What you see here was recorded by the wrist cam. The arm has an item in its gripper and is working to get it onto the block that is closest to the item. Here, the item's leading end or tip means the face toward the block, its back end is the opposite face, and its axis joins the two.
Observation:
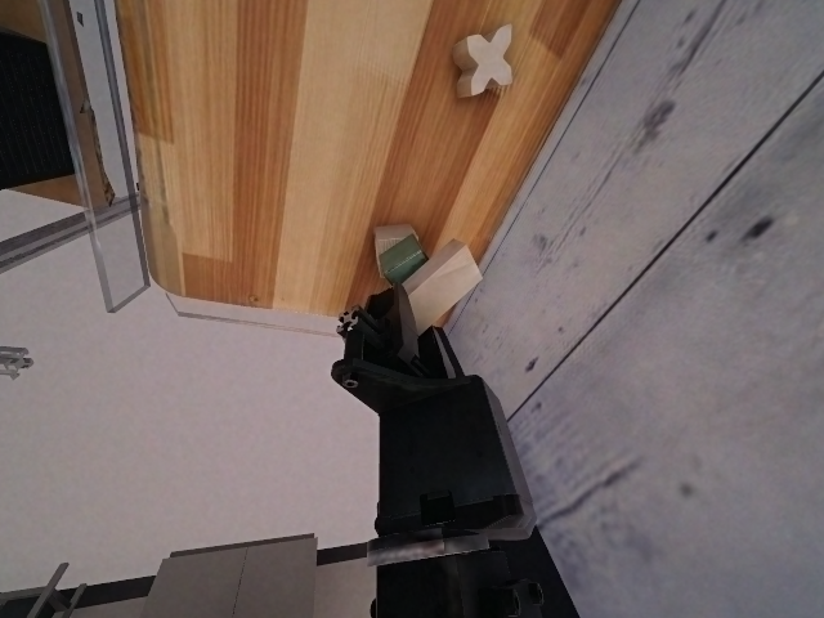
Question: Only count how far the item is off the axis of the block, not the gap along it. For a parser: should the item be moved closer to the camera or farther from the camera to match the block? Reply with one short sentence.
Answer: It should be moved closer to the camera.

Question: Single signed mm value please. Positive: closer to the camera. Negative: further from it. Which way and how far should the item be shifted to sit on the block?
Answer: 7.7

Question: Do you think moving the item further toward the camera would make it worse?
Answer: No

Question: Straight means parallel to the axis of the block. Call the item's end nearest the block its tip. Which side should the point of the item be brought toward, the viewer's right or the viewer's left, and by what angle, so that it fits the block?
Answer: The viewer's right, 16°

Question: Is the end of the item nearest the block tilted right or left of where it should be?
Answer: left

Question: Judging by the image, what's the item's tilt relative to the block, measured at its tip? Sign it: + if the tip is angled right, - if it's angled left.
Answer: -16°

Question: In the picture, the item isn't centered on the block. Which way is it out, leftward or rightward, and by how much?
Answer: Leftward, 7.9 mm

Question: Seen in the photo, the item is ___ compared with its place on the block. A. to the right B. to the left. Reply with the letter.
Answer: B

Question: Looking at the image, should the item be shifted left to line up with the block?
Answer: No
